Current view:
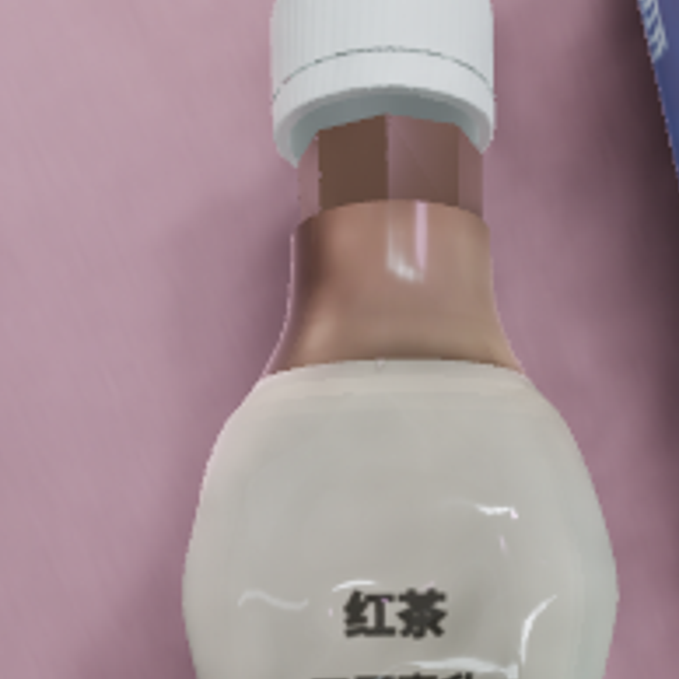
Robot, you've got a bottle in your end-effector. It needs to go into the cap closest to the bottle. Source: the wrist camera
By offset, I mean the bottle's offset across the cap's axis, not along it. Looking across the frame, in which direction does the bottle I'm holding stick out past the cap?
To the right.
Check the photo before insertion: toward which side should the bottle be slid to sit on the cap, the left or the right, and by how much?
The left, 0.9 mm
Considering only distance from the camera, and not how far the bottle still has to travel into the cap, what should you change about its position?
Move it farther from the camera
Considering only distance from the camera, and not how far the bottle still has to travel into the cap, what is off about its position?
It is too close to the camera
